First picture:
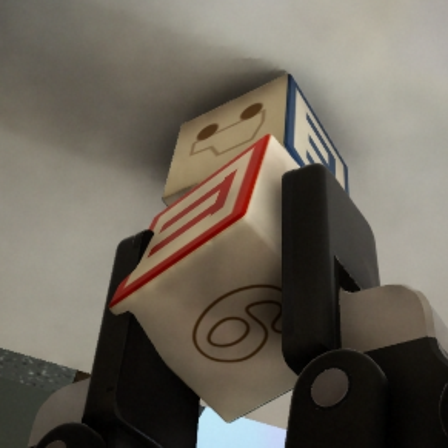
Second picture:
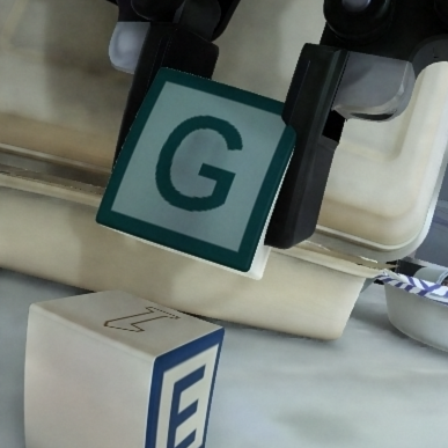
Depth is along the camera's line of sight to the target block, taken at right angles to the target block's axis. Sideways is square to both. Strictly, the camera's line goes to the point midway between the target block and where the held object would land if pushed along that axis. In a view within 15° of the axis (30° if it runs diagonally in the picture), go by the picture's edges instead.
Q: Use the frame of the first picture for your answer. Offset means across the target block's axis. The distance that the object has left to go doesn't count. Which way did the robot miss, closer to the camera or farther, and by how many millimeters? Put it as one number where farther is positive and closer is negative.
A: -9 mm
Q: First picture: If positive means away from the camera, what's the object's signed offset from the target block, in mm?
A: -9 mm
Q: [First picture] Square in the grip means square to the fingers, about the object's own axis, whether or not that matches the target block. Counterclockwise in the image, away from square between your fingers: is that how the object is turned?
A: Yes
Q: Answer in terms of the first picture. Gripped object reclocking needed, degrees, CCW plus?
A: -13°
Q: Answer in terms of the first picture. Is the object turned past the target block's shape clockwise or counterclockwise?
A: counterclockwise
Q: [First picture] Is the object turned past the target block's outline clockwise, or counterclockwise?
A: counterclockwise
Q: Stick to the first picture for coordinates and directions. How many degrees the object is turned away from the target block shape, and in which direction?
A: 12° counterclockwise
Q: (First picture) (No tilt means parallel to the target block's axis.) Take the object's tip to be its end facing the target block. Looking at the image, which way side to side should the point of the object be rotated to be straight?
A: Left
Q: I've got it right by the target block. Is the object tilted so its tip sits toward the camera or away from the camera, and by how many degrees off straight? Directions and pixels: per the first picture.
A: Tip away from the camera, 8°
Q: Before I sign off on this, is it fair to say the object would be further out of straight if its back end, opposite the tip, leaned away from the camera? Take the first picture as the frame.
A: No
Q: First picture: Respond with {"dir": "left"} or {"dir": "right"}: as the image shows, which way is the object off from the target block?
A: {"dir": "right"}
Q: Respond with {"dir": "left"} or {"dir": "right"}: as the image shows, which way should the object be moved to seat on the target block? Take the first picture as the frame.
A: {"dir": "left"}
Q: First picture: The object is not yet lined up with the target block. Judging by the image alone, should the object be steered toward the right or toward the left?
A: Toward the left
